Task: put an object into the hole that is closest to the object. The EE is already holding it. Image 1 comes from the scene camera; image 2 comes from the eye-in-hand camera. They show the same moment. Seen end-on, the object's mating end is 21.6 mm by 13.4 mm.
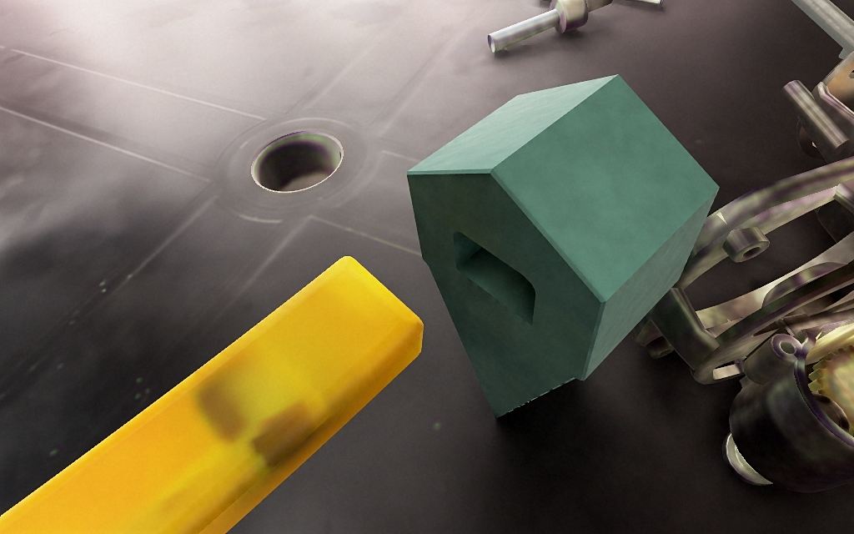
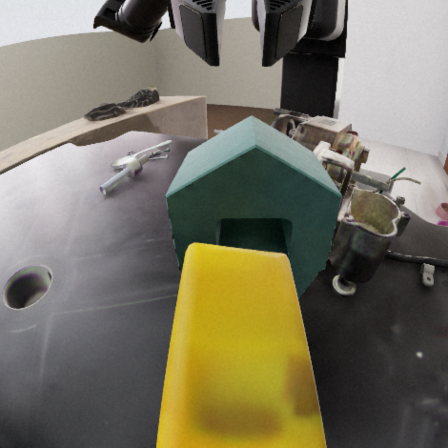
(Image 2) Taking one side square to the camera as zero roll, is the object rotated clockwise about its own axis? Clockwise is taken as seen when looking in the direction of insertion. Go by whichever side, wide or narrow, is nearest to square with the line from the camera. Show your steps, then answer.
Across its leading end, its midline runs from (187, 258) to (281, 272)
Square to the camera, that would run from (188, 263) to (282, 267)
So it's rolled about 9° clockwise
=> Yes

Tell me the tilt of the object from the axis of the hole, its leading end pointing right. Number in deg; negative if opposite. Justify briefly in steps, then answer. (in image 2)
Leading end at (235, 266)
30 mm back along its center line: (231, 408)
If it were straight, that would be at (230, 409)
The difference has a component of 0.3 px right
At about 7.21 px/mm, that's 0.3 / 7.21 = 0.0 mm
Its rear end leans asin(0.0 / 30) = 0° that way
=> 0

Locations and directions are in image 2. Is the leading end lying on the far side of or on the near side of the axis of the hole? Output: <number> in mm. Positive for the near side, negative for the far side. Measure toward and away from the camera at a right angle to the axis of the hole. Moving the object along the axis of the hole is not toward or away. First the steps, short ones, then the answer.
Image 2: leading end at (235, 266), hole at (253, 238)
Image 1: leading end at (389, 299), hole at (492, 275)
Let g be the gap along the axis, d the offset away from image 2's camera, and s the offset to the right in image 2
s ≈ -4.7 mm
In image 2 it looks 5.7 mm out along the axis: 0.62 g + 0.78 d + 0.04 s = 5.7
In image 1 it looks 17.2 mm out along the axis: 0.9 g + 0.39 d - 0.21 s = 17.2
Solving: g = 22.5 mm, d = -10.3 mm
=> 10.3

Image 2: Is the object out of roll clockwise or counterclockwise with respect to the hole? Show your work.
Across its leading end, its midline runs from (187, 258) to (281, 272)
Matched to the hole, that would run from (188, 265) to (283, 265)
So it's rolled about 12° clockwise
=> Clockwise
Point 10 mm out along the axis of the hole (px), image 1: (459, 304)
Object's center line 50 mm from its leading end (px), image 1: (136, 498)
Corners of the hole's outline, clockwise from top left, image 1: (451, 226), (536, 284), (532, 326), (456, 269)
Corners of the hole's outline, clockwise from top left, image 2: (214, 218), (293, 218), (289, 256), (217, 256)
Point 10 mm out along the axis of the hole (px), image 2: (255, 261)
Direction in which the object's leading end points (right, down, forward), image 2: [0.00, -0.51, 0.86]
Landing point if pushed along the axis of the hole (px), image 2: (237, 209)
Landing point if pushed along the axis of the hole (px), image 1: (473, 231)

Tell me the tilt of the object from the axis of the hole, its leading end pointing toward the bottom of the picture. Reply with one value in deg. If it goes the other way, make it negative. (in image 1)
0
